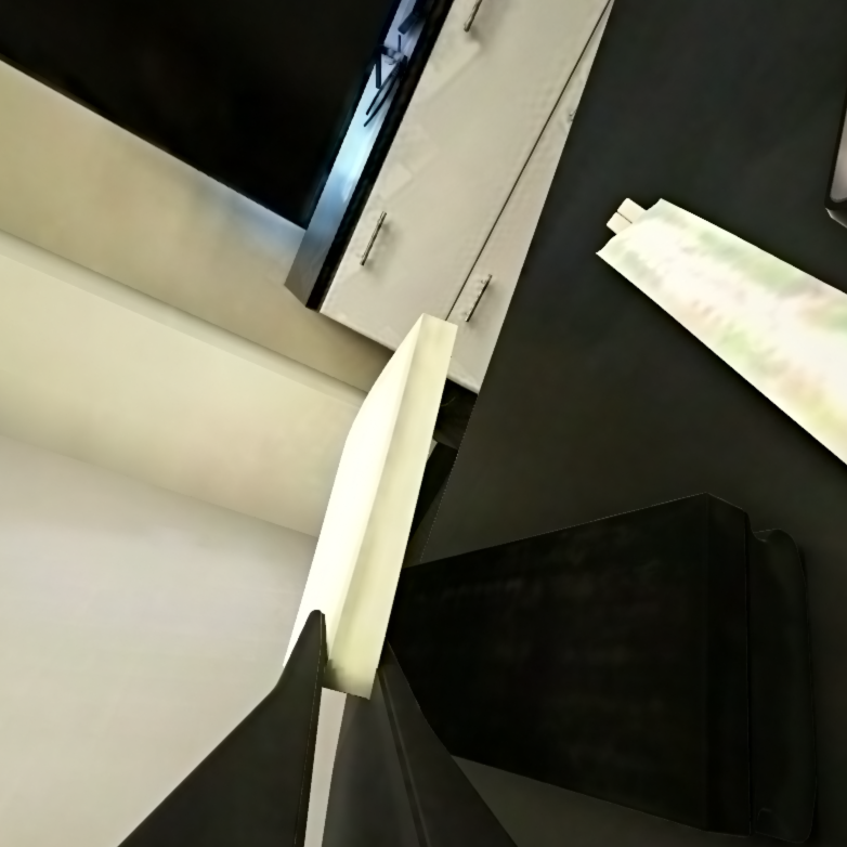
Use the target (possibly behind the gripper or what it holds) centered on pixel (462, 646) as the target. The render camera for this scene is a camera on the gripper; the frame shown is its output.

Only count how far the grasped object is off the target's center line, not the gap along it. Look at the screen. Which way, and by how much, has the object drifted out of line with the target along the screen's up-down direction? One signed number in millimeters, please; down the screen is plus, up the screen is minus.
-22 mm
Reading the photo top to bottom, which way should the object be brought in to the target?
Toward the bottom
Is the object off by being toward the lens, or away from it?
Away from the lens, 9 mm.
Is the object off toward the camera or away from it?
away
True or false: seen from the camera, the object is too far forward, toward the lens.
False
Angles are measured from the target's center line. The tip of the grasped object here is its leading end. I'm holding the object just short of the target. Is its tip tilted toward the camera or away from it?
Toward the camera.
